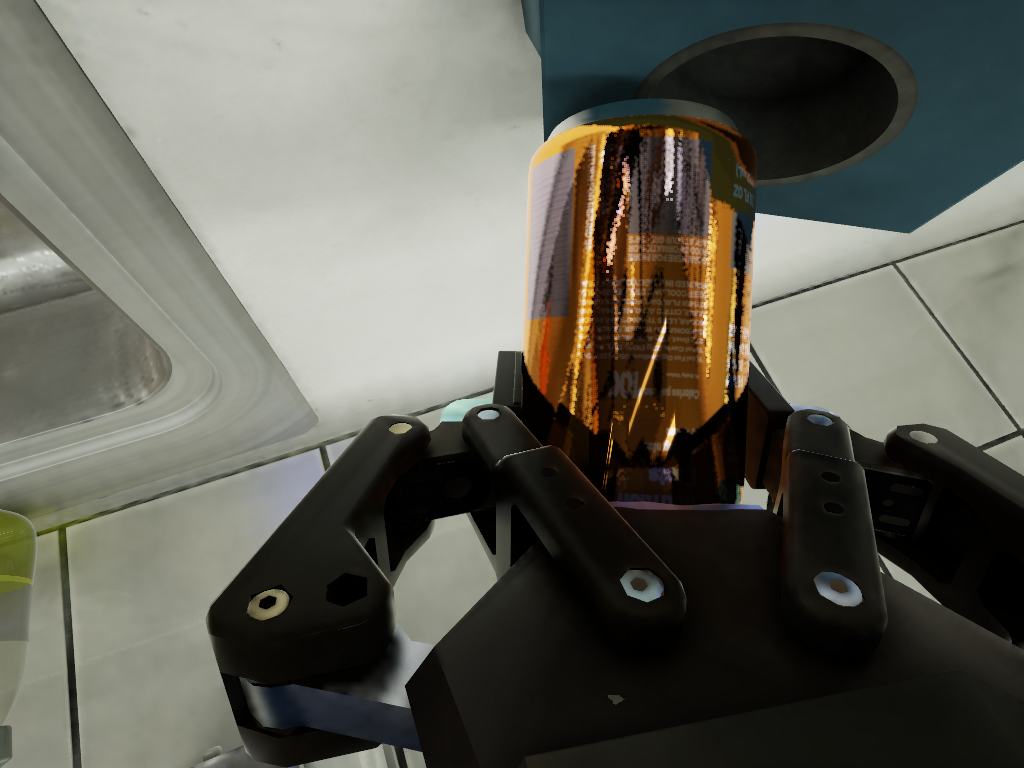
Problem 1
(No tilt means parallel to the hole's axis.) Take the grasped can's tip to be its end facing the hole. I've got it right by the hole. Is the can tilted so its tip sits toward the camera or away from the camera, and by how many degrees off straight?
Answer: Tip toward the camera, 9°
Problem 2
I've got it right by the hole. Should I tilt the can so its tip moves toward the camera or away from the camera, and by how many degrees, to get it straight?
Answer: Tip away from the camera, 9°
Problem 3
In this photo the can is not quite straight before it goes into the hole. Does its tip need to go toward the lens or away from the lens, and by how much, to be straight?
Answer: Away from the lens, 9°
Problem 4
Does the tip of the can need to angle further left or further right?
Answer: Further right
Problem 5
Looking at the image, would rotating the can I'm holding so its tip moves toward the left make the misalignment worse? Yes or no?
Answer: Yes
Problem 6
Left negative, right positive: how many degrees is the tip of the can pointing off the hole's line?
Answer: -6°
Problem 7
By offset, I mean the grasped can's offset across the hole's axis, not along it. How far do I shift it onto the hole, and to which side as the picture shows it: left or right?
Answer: 29.2 mm to the right
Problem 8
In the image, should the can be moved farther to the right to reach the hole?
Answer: Yes
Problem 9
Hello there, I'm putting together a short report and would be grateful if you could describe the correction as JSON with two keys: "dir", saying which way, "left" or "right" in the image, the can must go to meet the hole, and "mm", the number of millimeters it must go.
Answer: {"dir": "right", "mm": 29.2}
